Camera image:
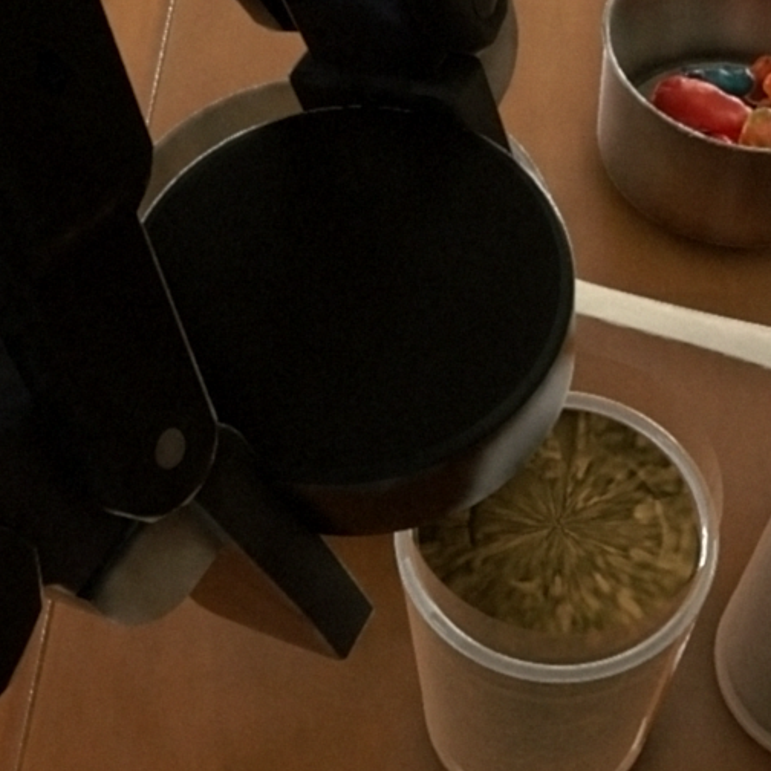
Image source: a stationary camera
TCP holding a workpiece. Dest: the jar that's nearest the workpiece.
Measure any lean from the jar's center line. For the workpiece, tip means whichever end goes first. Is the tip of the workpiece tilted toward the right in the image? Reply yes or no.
yes
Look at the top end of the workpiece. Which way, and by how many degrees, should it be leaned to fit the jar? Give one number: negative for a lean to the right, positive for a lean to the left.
-3.0°
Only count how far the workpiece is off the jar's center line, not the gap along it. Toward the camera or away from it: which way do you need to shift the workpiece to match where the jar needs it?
Toward
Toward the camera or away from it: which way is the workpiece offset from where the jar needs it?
Away
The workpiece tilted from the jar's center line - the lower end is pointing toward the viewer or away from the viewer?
Away
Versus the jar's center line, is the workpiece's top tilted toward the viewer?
Yes
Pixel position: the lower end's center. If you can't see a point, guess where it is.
(367, 345)
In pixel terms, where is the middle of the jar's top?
(559, 522)
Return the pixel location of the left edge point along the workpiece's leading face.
(155, 355)
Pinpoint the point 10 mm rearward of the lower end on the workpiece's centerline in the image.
(351, 291)
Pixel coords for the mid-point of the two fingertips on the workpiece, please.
(393, 447)
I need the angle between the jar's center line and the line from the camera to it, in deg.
27.0
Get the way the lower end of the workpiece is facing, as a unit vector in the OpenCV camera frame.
[-0.03, 0.41, 0.91]
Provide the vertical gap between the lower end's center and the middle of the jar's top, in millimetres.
31.9
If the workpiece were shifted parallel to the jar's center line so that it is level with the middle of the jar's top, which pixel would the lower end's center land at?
(390, 487)
